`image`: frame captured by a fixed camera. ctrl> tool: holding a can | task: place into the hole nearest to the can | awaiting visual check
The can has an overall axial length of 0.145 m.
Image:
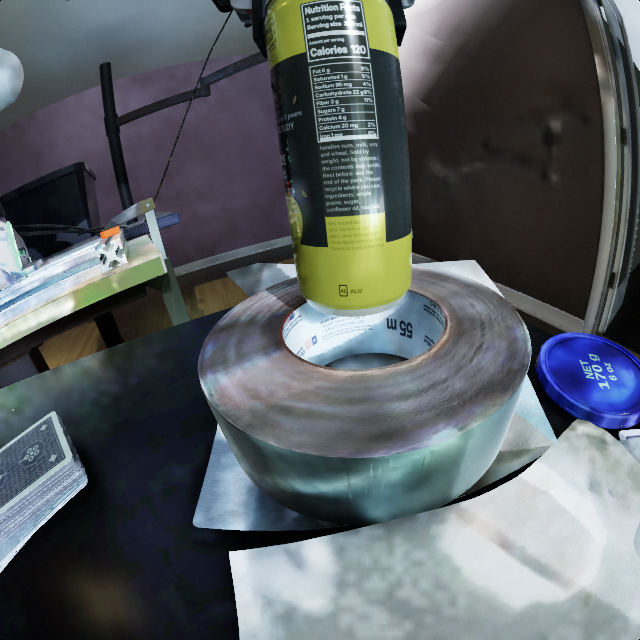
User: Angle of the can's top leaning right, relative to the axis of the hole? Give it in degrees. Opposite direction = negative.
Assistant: 2
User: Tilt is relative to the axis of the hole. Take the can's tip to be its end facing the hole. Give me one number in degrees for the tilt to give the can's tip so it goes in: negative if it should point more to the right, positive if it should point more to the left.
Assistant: -2°
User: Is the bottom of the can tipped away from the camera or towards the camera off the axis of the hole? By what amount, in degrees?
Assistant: 0°
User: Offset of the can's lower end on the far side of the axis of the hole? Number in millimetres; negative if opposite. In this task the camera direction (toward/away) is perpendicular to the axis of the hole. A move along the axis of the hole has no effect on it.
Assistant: 16.7
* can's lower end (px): (355, 294)
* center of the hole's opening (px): (362, 318)
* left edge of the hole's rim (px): (283, 325)
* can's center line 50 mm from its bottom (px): (348, 194)
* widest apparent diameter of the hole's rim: 162 px
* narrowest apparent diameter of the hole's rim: 82 px
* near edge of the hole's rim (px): (367, 369)
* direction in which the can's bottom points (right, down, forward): [0.11, 0.87, 0.48]
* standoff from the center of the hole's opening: 5.1 mm
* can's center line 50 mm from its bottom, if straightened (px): (344, 194)
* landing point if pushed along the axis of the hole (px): (356, 303)
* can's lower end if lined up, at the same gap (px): (362, 308)
